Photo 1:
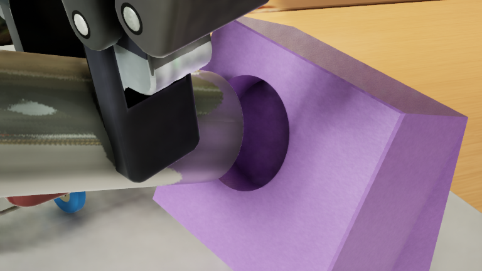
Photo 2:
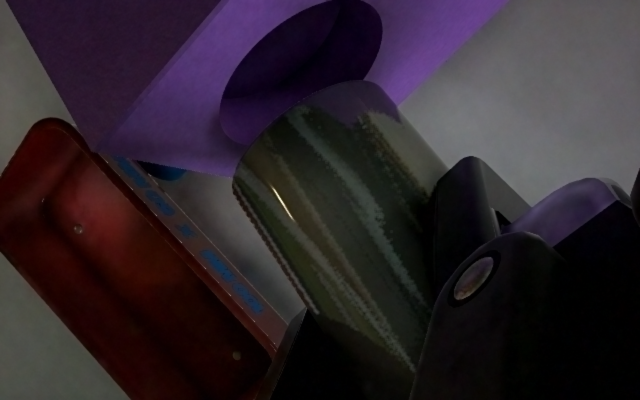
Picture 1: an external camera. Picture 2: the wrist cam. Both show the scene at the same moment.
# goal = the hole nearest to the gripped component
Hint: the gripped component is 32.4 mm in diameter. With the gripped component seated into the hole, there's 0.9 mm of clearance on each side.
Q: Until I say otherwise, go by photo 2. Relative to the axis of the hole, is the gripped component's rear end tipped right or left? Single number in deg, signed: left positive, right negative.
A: 0
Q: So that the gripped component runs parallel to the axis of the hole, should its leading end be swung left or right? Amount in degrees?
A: 0°
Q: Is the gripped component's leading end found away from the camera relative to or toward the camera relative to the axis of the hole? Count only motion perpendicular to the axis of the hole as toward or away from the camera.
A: Away
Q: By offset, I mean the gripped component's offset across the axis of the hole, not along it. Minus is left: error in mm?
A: -6.5 mm
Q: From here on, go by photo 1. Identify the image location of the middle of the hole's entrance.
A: (243,133)
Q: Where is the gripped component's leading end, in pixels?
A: (203,126)
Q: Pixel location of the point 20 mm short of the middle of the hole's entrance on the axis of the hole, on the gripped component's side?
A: (194,132)
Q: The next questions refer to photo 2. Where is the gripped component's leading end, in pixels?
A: (309,145)
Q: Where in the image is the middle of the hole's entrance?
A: (304,79)
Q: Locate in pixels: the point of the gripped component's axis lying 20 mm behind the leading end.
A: (374,232)
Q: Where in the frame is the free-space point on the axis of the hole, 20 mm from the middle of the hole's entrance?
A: (369,161)
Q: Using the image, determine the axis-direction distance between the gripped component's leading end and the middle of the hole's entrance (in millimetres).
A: 9.4
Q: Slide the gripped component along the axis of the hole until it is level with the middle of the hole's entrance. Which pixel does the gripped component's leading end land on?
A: (282,109)
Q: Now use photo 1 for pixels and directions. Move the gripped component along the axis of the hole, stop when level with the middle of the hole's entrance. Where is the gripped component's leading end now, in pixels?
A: (225,127)
